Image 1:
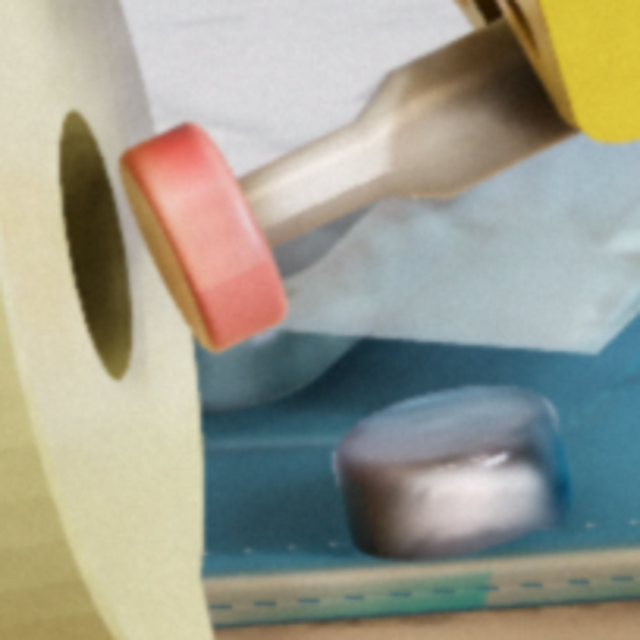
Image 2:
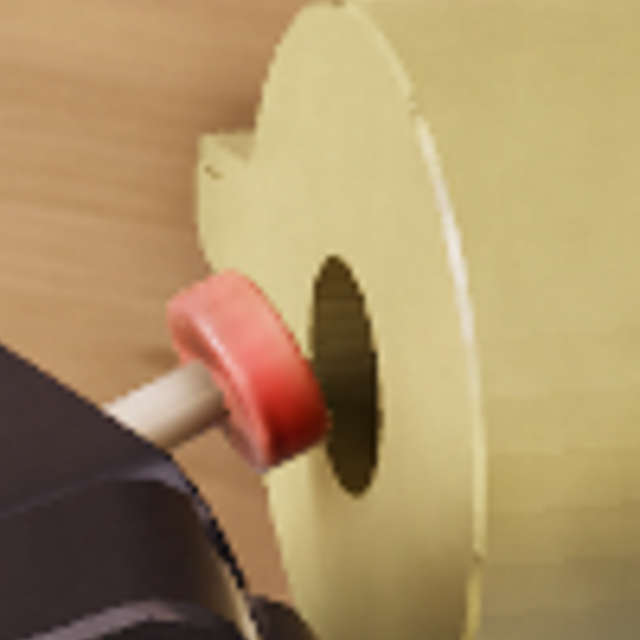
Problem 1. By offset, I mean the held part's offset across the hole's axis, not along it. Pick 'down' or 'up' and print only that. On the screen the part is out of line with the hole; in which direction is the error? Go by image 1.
down
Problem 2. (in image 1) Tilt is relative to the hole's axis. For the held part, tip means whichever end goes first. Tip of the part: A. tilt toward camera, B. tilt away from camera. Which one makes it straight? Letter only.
B
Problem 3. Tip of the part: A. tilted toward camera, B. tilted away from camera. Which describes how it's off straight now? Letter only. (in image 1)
A
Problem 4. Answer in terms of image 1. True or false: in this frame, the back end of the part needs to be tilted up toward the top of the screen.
False
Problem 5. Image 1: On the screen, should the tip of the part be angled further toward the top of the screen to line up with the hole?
Yes
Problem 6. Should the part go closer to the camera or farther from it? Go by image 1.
Farther
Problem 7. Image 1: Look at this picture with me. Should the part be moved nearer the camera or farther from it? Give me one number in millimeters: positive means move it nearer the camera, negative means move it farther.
-1.7 mm
